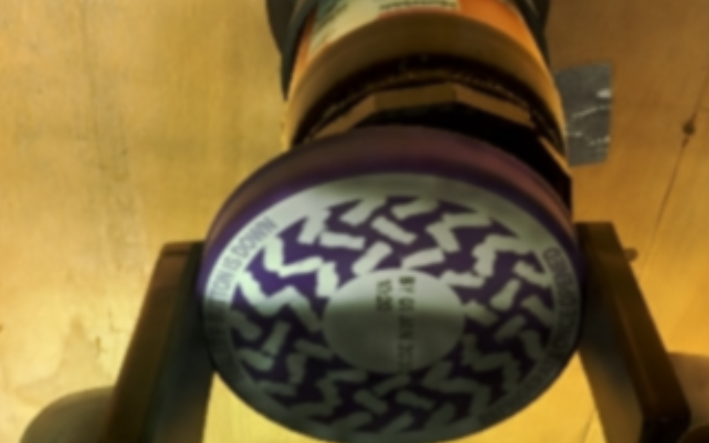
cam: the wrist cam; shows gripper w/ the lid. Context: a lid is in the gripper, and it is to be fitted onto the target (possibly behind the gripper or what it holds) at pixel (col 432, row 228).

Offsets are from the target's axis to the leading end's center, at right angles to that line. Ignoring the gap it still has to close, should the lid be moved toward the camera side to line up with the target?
No
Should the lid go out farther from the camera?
Yes
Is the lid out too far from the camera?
No
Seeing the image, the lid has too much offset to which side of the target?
The left
